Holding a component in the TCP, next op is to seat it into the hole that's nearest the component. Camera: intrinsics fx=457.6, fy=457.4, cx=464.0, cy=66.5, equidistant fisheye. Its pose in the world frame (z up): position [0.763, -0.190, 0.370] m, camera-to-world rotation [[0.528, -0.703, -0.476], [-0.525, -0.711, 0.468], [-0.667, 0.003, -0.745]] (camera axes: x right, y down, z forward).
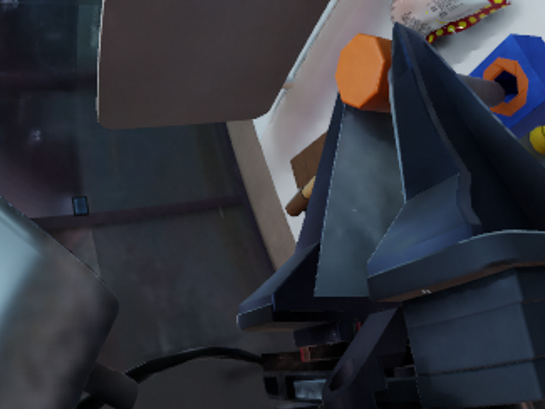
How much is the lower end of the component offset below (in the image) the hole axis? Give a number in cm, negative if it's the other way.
0.3
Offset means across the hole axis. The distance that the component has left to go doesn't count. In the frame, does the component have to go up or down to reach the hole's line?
It has to go up in the frame.
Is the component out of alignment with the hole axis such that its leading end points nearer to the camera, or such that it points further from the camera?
Further
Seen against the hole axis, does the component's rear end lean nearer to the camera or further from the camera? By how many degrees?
4.9° nearer
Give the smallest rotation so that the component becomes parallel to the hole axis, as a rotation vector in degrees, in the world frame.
[3, -9, 0]
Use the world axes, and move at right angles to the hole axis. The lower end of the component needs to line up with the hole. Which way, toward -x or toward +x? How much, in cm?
0.2 cm +x
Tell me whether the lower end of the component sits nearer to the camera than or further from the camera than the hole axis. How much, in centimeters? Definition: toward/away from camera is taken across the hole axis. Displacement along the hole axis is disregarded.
0.0 cm
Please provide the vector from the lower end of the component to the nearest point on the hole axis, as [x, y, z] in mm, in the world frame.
[2.0, 2.5, 0.0]
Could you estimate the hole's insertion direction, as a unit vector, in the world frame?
[0.00, 0.00, -1.00]
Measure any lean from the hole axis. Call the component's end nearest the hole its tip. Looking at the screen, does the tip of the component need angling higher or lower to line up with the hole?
Higher
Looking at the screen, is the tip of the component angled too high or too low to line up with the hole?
Too low
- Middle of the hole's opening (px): (504, 86)
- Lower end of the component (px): (498, 95)
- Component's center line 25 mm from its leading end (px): (459, 88)
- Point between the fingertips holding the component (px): (388, 52)
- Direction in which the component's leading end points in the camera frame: [0.61, 0.15, 0.78]
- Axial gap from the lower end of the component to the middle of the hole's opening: 0.4 cm
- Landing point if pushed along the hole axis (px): (504, 95)
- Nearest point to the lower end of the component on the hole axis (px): (498, 87)
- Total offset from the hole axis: 0.3 cm
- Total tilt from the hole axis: 9.5°
